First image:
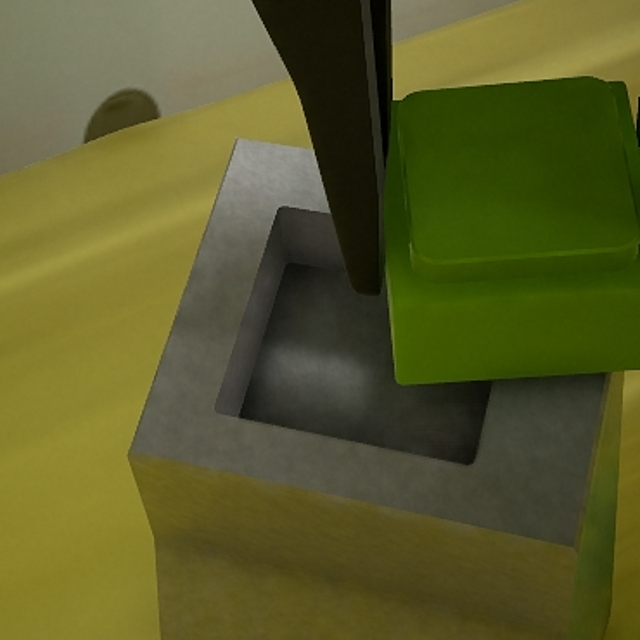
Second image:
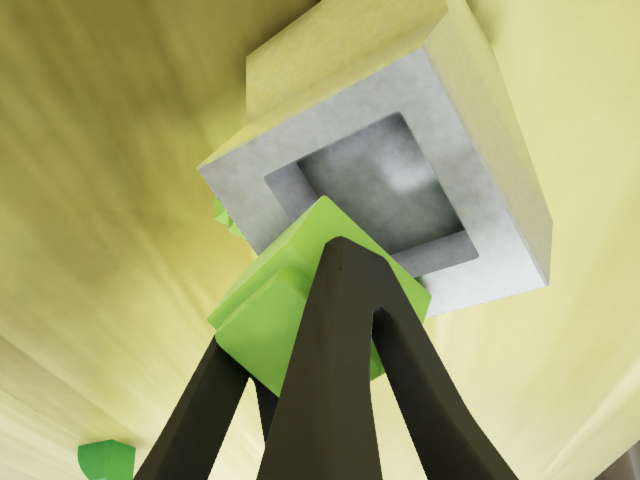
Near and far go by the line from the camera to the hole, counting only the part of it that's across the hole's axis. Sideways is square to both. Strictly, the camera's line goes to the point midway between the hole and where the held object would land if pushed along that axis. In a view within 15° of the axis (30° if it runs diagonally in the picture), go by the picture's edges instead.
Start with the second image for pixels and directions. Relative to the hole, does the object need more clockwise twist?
Yes.
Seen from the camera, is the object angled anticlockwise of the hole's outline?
Yes
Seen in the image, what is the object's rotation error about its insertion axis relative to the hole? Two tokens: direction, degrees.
anticlockwise 17
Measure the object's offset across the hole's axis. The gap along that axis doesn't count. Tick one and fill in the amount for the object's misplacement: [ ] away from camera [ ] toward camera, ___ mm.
Away from camera, 19.6 mm
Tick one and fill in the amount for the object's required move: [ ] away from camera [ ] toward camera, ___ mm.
Toward camera, 19.6 mm
